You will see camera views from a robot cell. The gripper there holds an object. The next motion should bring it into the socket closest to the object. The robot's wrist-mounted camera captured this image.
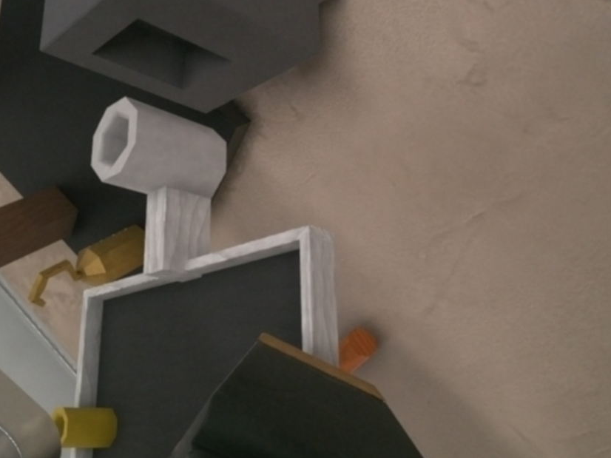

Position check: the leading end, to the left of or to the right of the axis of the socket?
Right
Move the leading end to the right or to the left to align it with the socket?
Left
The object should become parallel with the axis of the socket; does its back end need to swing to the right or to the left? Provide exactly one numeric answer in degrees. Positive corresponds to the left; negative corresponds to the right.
0.0
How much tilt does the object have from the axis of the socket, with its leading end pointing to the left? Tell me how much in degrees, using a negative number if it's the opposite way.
0.0
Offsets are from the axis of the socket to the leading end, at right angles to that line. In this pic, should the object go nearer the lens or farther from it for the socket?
Nearer
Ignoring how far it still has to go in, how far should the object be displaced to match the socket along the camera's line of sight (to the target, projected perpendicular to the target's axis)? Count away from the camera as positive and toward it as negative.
-4.7 mm
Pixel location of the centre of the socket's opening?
(162, 57)
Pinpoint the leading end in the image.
(161, 118)
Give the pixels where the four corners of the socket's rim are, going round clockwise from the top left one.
(91, 53), (137, 18), (233, 61), (183, 90)
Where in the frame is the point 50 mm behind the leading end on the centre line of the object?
(156, 241)
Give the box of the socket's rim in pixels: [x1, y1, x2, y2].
[91, 18, 233, 90]
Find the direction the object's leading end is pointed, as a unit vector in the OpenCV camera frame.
[0.00, -0.95, 0.33]
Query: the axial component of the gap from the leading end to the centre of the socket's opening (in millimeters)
24.6 mm
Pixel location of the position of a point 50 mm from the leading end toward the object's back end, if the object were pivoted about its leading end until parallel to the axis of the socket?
(156, 241)
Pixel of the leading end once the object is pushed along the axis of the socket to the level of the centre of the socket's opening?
(164, 63)
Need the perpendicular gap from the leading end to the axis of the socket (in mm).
4.7 mm
